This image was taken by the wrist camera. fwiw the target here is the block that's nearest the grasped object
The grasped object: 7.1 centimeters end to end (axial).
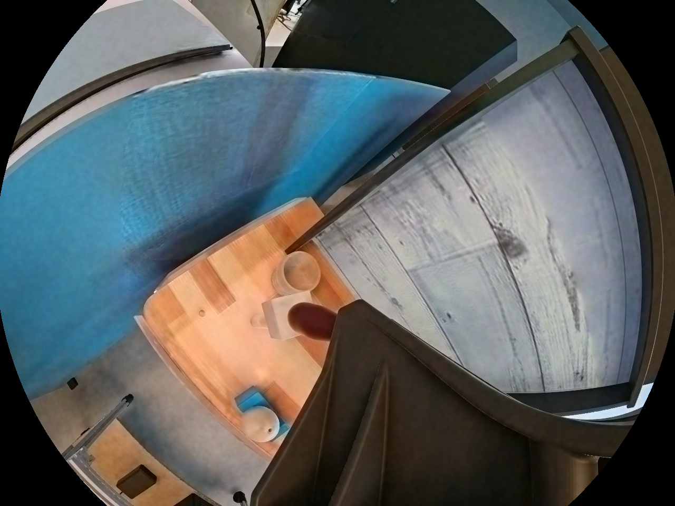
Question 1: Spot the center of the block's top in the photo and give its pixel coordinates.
(296,314)
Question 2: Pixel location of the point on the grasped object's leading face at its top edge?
(298,302)
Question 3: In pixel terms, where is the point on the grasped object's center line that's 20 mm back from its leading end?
(316,322)
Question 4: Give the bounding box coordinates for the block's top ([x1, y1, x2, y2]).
[270, 289, 320, 340]
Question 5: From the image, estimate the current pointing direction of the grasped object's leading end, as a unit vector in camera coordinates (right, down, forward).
[-0.58, 0.08, 0.81]
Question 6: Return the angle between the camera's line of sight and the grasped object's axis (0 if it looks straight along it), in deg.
28
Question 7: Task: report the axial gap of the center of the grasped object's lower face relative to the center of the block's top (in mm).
15
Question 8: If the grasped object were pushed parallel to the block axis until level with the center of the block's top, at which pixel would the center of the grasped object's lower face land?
(290,317)
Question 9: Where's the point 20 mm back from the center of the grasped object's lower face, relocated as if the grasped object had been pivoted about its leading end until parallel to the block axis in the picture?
(313,315)
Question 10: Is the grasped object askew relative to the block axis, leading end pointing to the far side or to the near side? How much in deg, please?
4 deg to the near side
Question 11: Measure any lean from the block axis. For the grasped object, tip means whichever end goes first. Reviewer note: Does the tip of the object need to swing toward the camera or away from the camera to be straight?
The tip needs to swing 4° away from the camera.
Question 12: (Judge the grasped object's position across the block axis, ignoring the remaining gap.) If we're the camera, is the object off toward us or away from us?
toward us
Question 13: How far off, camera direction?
4 mm too close to the camera.
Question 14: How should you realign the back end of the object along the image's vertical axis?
Tilt it up
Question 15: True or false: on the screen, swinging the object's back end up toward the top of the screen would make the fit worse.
False
